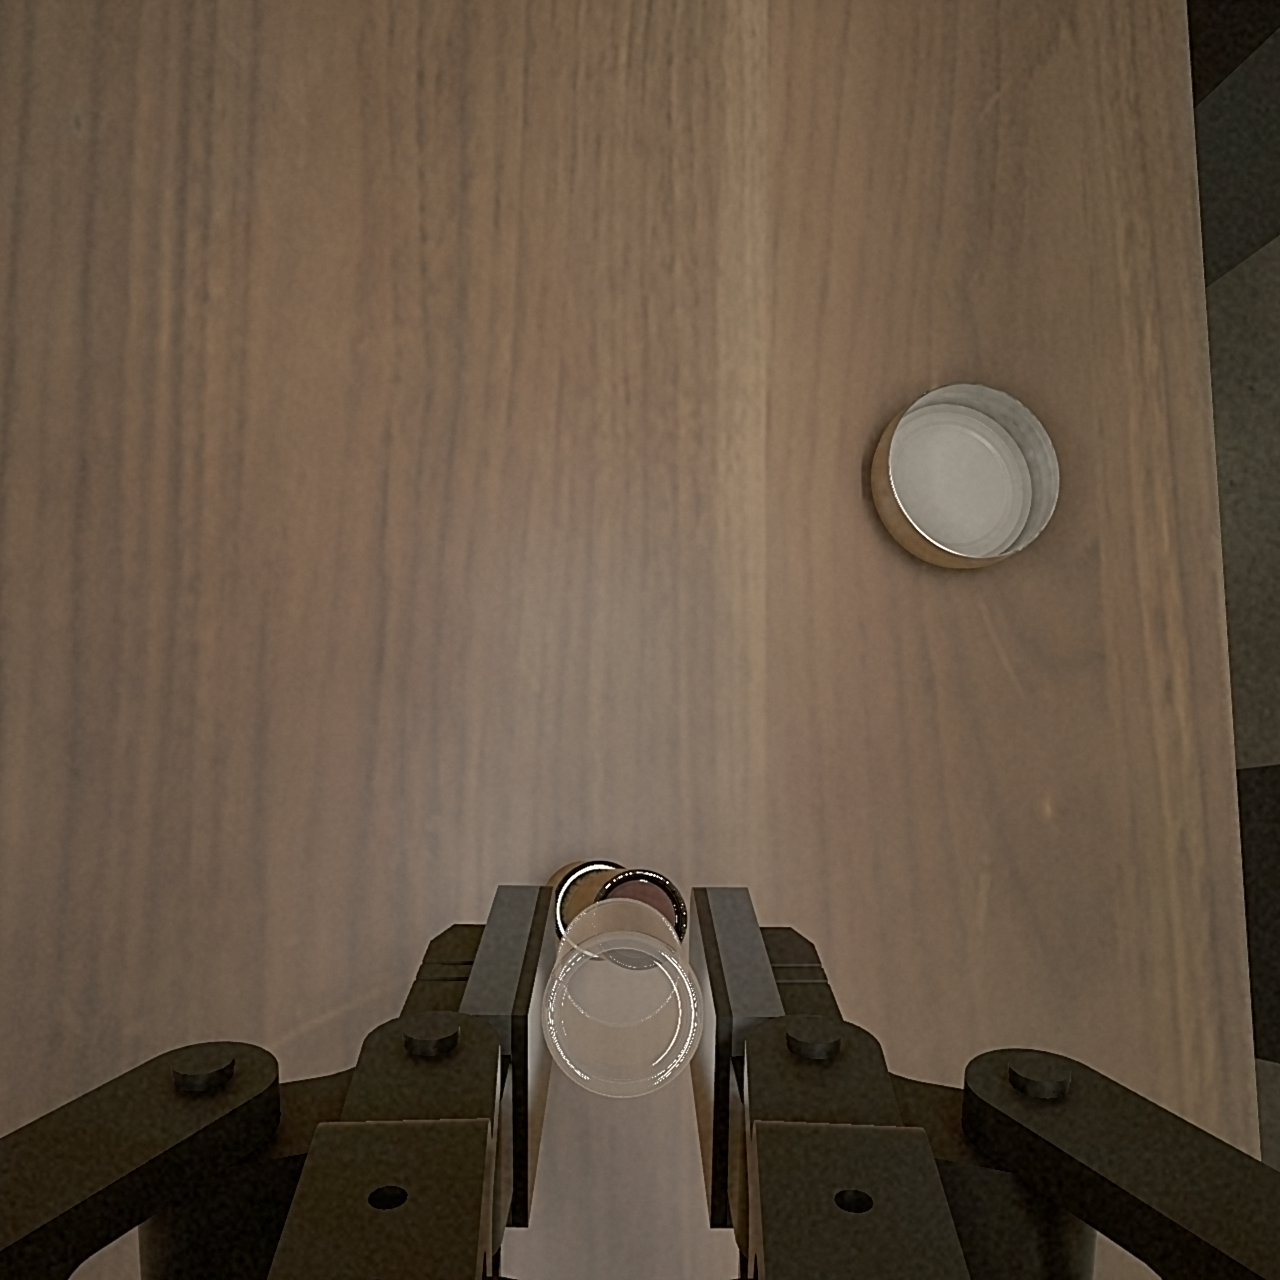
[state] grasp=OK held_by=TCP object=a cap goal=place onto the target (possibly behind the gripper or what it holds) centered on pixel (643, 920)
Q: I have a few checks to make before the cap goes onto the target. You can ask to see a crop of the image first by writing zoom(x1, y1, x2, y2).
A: zoom(520, 850, 750, 1080)
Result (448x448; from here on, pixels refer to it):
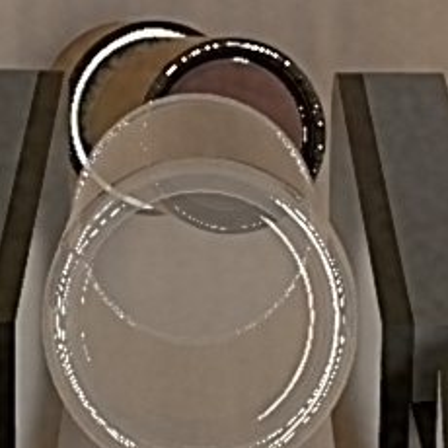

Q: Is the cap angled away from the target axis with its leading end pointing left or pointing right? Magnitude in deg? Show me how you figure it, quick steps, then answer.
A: Leading end at (194, 215)
50 mm back along its center line: (200, 313)
If it were straight, that would be at (345, 282)
The difference has a component of 143.4 px left
At about 17.79 px/mm, that's 143.4 / 17.79 = 8.1 mm
Its rear end leans asin(8.1 / 50) = 9° that way, so its leading end points right
=> Right, 9°

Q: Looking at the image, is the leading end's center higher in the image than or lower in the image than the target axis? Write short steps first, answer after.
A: Leading end at (194, 215), target at (240, 136)
Gap along the axis ≈ 2.4 mm
Pushed straight on, it lands at (189, 213)
Its miss has a component of 76.2 px down in the image
Scale that way ≈ 13.46 px/mm
Offset = 76.2 / 13.46 = 5.7 mm
=> Lower

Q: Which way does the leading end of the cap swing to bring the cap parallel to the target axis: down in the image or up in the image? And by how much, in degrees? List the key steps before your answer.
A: Leading end at (194, 215)
50 mm back along its center line: (200, 313)
If it were straight, that would be at (345, 282)
The difference has a component of 29.6 px down in the image
At about 18.78 px/mm, that's 29.6 / 18.78 = 1.6 mm
Its rear end leans asin(1.6 / 50) = 2° that way, so its leading end points up in the image
=> Down, 2°
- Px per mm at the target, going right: 12.8
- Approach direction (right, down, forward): [-0.18, 0.17, 0.97]
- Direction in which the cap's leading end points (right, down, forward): [-0.02, 0.14, 0.99]
